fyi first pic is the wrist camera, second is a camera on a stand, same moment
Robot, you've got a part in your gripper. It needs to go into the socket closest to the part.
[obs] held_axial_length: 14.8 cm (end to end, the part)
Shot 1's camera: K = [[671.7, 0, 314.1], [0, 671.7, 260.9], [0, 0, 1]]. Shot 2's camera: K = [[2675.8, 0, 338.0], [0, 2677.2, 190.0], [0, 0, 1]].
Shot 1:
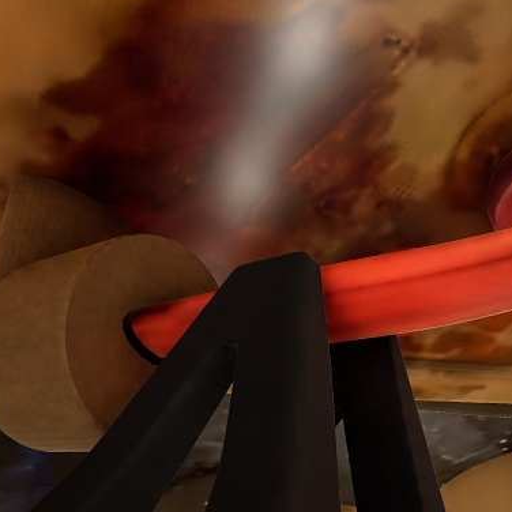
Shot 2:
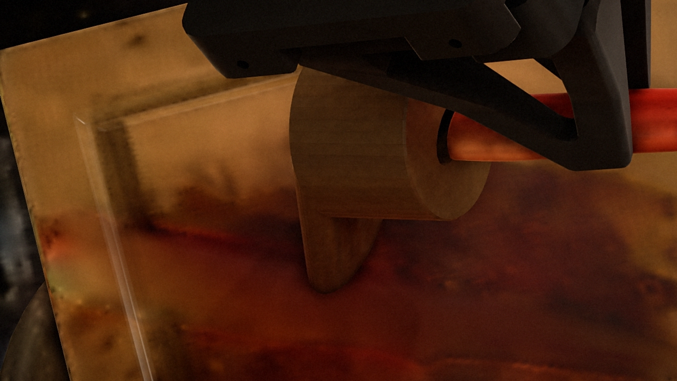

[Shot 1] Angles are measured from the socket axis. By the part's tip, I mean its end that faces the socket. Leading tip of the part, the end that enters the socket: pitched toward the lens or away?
Away
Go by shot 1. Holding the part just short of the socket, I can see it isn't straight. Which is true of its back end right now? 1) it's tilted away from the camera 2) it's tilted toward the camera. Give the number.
2
